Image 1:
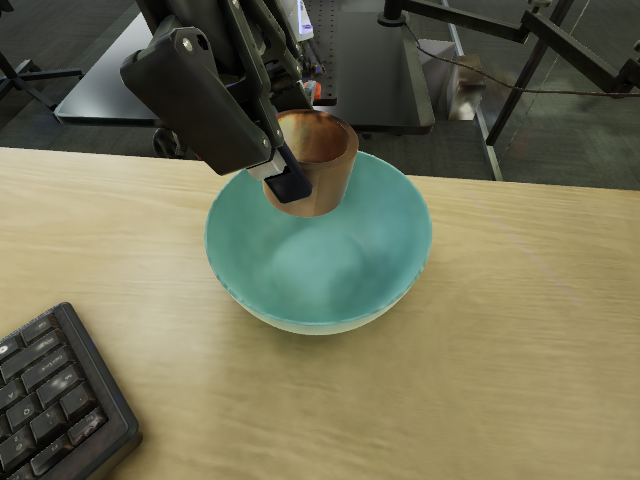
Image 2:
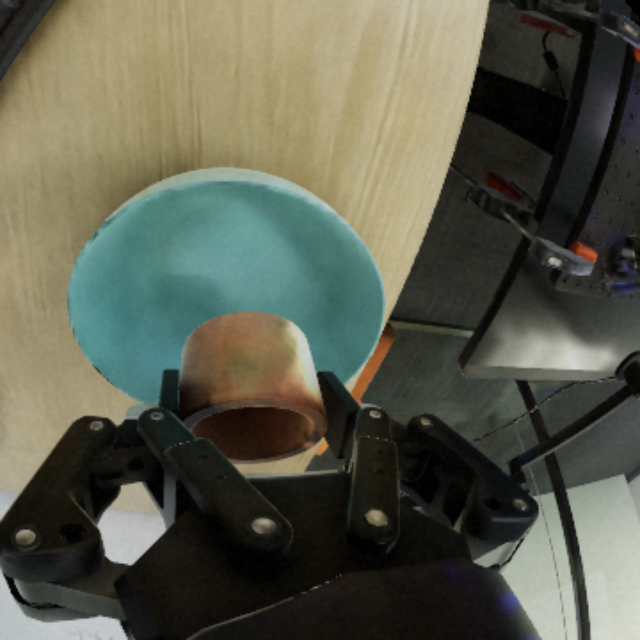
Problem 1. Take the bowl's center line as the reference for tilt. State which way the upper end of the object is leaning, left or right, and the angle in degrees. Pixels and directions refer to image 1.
Right, 6 degrees
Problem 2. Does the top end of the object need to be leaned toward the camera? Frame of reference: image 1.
Yes
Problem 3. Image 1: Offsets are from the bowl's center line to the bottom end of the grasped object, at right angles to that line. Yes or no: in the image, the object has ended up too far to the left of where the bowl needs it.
Yes
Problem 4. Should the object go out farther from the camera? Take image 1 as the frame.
No
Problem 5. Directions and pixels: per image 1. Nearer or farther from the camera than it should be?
farther
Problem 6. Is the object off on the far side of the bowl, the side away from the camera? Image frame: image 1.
Yes
